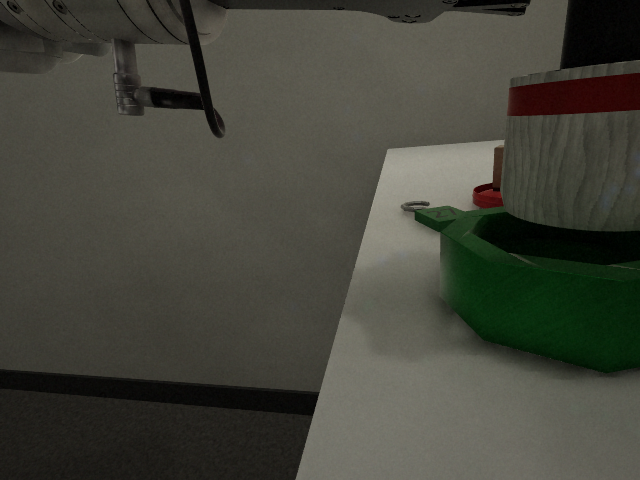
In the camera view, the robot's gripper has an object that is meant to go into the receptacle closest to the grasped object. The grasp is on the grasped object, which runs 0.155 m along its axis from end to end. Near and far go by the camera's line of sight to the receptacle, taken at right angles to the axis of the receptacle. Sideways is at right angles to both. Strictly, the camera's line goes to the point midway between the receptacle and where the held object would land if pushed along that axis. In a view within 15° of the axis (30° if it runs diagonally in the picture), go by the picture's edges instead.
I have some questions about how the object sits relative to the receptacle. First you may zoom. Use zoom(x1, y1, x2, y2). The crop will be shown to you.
zoom(290, 0, 640, 350)
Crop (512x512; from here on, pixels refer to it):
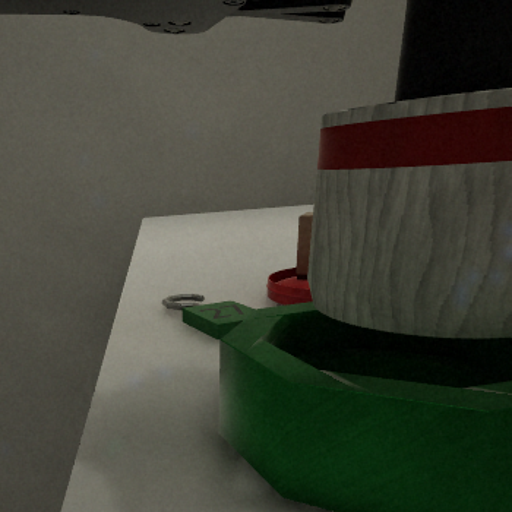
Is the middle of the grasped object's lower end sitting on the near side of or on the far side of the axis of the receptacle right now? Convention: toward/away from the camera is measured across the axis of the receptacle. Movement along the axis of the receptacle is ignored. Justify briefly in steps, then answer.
Bottom at (424, 307), receptacle at (400, 336)
Gap along the axis ≈ 5.5 mm
Pushed straight in, it lands at (421, 329)
Its miss has a component of 8.9 px to the far side
Scale that way ≈ 1.19 px/mm
Offset = 8.9 / 1.19 = 7.5 mm
=> far side
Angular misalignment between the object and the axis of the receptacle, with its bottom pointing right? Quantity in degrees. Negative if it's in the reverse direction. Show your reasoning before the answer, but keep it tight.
Bottom at (424, 307)
50 mm back along its center line: (462, 80)
If it were straight, that would be at (456, 80)
The difference has a component of 5.7 px right
At about 6.01 px/mm, that's 5.7 / 6.01 = 0.9 mm
Its tail end leans asin(0.9 / 50) = 1° that way, so its bottom points left
=> -1
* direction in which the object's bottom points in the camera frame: [0.08, 0.94, 0.33]
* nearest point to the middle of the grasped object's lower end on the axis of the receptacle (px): (403, 314)
